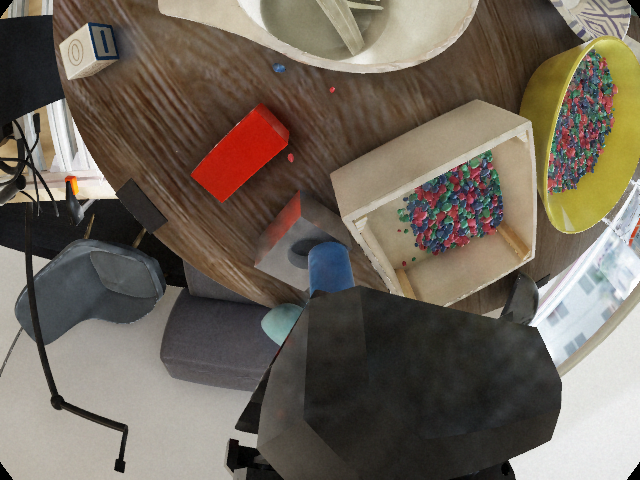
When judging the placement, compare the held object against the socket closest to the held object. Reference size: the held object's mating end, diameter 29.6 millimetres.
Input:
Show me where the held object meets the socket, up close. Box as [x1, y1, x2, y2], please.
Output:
[230, 170, 380, 320]
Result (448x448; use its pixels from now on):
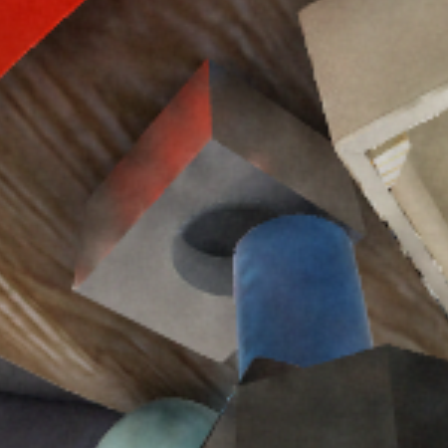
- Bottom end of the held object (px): x=293, y=257
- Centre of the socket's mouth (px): x=234, y=251
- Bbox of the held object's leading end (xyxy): [232, 212, 353, 298]
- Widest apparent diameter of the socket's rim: 126 px
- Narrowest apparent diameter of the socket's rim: 95 px
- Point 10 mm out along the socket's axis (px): x=236, y=280
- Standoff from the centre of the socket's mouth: 1.1 mm
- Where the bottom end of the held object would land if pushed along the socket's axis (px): x=292, y=255
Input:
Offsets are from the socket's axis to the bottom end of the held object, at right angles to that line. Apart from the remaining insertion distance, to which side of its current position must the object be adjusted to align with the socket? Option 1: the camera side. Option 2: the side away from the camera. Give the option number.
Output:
1
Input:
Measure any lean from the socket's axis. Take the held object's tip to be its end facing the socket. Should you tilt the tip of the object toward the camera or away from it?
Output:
away
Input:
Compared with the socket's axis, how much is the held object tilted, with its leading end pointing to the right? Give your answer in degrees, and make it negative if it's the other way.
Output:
1
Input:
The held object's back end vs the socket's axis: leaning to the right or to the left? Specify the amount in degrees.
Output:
Left, 1 deg
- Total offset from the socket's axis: 14.4 mm
